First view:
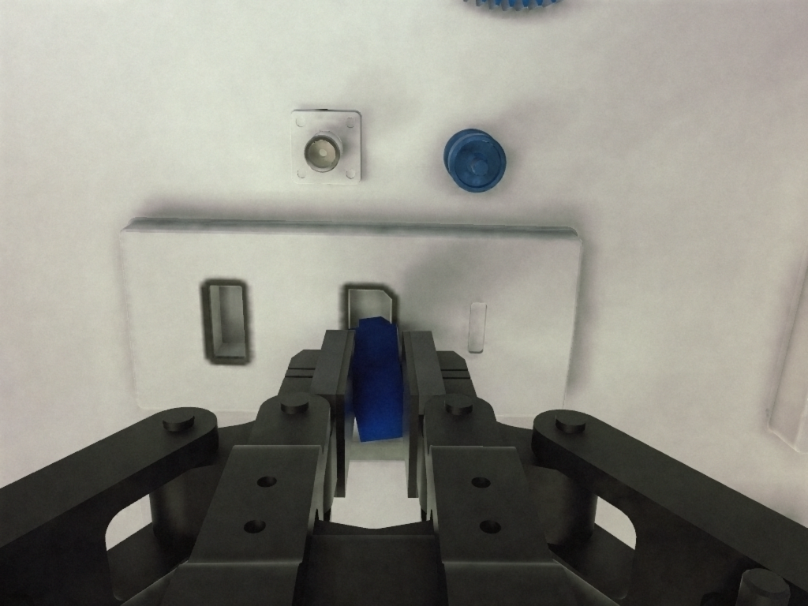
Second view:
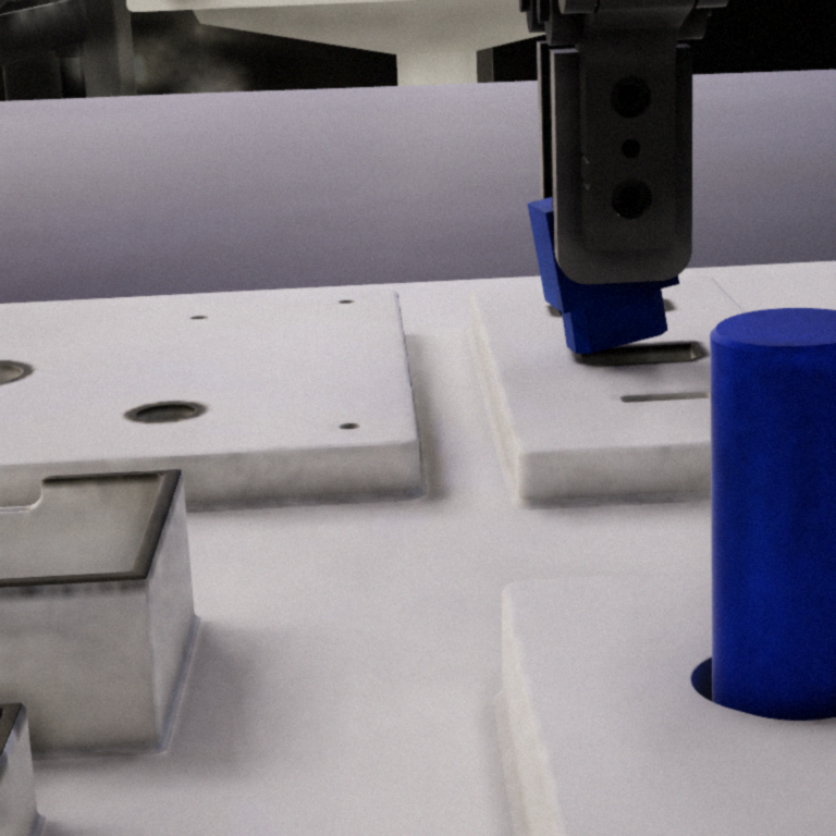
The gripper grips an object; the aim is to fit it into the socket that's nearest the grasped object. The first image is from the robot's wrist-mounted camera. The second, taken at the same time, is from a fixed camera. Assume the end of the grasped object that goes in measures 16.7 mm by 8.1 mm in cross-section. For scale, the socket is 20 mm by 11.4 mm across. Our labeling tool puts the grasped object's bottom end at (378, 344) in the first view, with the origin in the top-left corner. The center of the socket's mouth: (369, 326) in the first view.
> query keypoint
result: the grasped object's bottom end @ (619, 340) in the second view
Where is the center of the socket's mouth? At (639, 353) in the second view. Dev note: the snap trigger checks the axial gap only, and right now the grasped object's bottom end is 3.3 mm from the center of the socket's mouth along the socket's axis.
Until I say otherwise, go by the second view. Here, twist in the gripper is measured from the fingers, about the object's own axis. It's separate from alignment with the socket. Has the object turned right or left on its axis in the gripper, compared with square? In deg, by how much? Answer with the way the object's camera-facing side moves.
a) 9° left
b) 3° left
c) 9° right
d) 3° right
c
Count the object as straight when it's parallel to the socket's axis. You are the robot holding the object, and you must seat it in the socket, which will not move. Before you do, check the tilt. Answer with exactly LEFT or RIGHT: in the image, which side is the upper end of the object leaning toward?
LEFT
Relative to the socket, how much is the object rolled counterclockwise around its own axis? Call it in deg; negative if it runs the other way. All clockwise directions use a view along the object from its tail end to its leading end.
+10
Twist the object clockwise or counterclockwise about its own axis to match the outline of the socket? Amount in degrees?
10° clockwise
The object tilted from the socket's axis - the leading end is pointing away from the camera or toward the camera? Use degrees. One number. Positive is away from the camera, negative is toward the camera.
+2
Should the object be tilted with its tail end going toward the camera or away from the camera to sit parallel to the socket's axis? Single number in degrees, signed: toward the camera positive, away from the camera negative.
-2
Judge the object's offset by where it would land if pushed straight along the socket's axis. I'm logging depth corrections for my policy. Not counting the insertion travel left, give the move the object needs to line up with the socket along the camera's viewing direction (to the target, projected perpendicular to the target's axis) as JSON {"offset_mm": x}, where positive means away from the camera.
{"offset_mm": 3}
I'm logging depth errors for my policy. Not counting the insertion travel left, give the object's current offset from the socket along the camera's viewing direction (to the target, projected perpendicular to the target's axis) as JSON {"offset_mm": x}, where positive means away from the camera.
{"offset_mm": -3}
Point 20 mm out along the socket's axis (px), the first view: (368, 356)
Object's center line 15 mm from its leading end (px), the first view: (379, 376)
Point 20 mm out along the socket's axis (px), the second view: (638, 240)
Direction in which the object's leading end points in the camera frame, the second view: [0.19, 0.94, 0.29]
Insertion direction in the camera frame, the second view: [0.04, 0.96, 0.27]
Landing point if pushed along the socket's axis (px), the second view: (619, 358)
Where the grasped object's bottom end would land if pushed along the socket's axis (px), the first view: (378, 340)
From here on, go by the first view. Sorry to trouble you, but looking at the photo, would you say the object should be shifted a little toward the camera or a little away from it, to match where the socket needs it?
toward
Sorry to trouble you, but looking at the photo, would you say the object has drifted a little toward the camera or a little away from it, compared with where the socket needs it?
away
